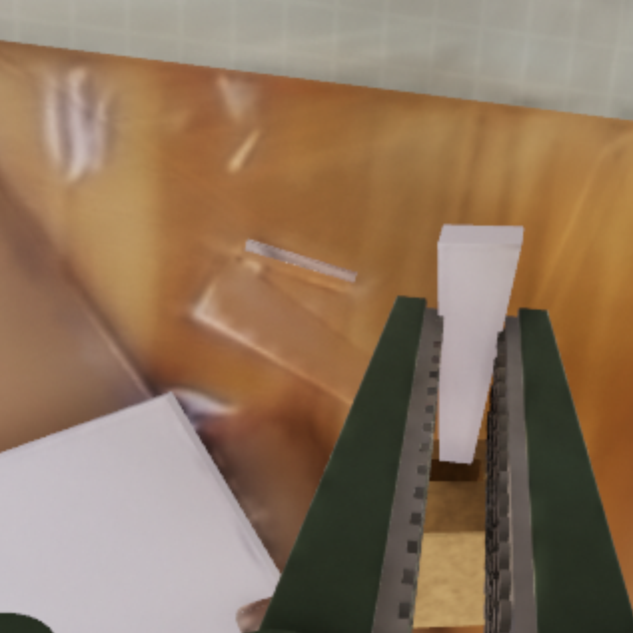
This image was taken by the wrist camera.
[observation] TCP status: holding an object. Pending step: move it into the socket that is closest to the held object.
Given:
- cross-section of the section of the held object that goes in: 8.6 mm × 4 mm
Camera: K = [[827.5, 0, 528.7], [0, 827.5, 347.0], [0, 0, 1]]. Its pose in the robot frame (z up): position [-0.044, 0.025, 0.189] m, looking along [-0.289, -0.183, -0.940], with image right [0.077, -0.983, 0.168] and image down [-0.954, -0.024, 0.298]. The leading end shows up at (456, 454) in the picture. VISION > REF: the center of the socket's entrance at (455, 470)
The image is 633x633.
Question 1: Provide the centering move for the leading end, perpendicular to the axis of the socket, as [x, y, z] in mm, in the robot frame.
[0.1, -0.1, -0.3]
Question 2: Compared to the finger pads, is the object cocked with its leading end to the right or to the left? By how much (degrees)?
1° right
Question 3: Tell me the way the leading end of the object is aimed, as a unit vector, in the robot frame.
[-0.85, -0.03, -0.52]
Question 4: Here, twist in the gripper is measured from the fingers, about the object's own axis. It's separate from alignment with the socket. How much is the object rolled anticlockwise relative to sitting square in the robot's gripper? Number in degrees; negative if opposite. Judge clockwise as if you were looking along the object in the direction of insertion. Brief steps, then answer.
Across its leading end, its midline runs from (439, 452) to (473, 457)
Square in the fingers, that would run from (439, 453) to (473, 455)
So it's rolled about 5° clockwise
Answer: -5
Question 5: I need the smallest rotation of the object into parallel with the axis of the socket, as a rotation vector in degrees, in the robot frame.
[1, 10, -2]
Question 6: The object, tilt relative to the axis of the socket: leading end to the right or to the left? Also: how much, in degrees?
0°
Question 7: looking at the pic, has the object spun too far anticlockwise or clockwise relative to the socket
clockwise
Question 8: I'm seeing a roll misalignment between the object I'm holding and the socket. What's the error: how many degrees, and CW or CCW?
12° CW
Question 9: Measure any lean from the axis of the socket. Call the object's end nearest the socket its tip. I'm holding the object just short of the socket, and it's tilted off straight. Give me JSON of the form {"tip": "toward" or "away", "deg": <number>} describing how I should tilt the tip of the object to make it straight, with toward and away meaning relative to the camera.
{"tip": "toward", "deg": 11}
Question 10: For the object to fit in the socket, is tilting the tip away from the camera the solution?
No
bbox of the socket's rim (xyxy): [427, 459, 483, 481]
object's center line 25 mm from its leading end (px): (465, 371)
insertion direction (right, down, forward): [-0.13, 0.78, 0.61]
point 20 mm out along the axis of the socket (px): (464, 393)
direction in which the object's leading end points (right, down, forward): [-0.12, 0.66, 0.74]
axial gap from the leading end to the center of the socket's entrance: 4.7 mm
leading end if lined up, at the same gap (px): (457, 453)
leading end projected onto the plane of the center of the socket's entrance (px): (455, 471)
